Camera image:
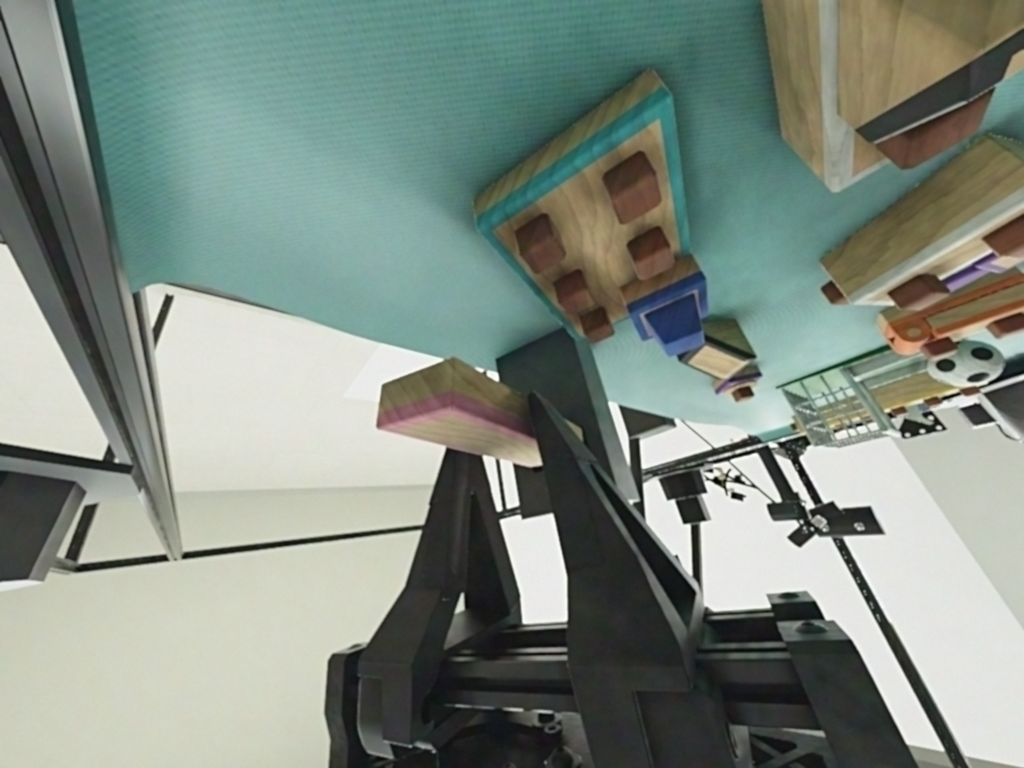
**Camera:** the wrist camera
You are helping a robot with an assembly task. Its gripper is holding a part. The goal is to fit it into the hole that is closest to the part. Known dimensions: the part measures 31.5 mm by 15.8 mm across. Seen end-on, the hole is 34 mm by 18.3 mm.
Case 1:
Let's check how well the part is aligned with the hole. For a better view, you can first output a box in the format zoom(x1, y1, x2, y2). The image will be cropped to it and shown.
zoom(400, 280, 680, 560)
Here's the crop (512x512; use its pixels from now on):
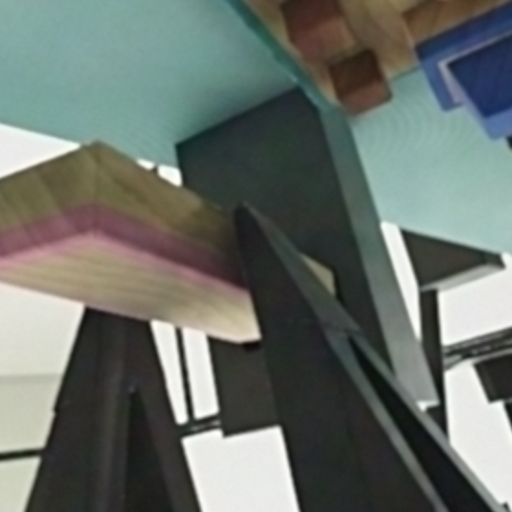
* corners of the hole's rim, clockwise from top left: [233, 295], [333, 262], [350, 324], [244, 354]
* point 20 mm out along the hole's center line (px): [257, 299]
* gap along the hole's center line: 8.3 mm
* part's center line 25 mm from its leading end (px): [240, 290]
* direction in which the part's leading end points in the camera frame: [0.53, 0.31, 0.79]
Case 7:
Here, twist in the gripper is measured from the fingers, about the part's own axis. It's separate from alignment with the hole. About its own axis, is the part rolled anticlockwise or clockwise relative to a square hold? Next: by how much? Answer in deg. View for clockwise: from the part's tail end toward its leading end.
7° clockwise
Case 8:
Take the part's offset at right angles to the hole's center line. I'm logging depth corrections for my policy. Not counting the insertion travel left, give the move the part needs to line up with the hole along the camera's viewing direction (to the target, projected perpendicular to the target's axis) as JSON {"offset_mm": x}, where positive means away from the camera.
{"offset_mm": 2.2}
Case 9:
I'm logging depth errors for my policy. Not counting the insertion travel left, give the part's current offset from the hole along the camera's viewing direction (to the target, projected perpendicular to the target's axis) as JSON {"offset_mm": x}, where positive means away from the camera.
{"offset_mm": -2.2}
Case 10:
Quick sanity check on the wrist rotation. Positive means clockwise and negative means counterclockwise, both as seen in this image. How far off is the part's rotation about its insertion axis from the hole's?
7°
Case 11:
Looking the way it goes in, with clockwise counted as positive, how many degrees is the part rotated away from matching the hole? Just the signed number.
+7
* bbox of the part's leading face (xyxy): [233, 269, 340, 342]
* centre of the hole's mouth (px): [288, 309]
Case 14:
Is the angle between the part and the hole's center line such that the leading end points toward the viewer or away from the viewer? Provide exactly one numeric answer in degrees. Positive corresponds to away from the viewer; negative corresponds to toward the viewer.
-1
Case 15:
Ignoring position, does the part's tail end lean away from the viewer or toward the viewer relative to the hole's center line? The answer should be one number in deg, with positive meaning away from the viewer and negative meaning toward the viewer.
1
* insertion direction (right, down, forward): [0.52, 0.29, 0.80]
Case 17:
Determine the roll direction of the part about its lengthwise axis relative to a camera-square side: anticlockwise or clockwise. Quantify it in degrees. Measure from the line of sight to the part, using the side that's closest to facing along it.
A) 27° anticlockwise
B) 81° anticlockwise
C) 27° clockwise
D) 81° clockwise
A
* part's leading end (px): [283, 306]
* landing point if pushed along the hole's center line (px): [295, 310]
